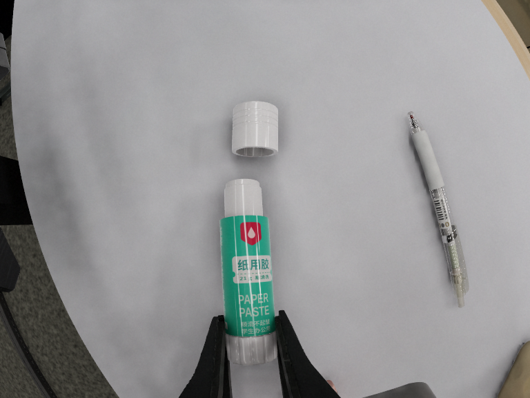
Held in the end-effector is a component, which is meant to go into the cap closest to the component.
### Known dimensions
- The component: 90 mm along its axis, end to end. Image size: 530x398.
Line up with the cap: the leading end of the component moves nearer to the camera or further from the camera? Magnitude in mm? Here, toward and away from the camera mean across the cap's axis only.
Can't tell exactly from this view: probably between 5 mm nearer and 6 mm further. A closer look or another angle would help.
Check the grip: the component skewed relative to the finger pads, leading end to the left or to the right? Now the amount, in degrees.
Right, 1°
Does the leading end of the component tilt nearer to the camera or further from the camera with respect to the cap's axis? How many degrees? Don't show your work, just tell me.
Further, 11°
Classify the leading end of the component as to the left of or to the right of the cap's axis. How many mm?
Left, 6 mm
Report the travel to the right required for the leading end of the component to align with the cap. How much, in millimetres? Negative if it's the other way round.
+6
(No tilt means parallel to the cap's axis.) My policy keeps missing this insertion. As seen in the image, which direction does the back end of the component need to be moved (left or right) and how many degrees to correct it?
Left, 3 degrees
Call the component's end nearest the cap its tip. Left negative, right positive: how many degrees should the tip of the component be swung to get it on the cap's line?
3°
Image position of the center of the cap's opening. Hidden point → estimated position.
[254, 152]
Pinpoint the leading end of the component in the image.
[242, 184]
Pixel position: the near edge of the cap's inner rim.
[255, 147]
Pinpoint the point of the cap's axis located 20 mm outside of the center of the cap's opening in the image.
[254, 188]
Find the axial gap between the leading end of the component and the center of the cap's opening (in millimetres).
18 mm
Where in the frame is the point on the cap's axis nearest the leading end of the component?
[254, 184]
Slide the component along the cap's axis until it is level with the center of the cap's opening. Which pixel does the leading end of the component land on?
[243, 150]
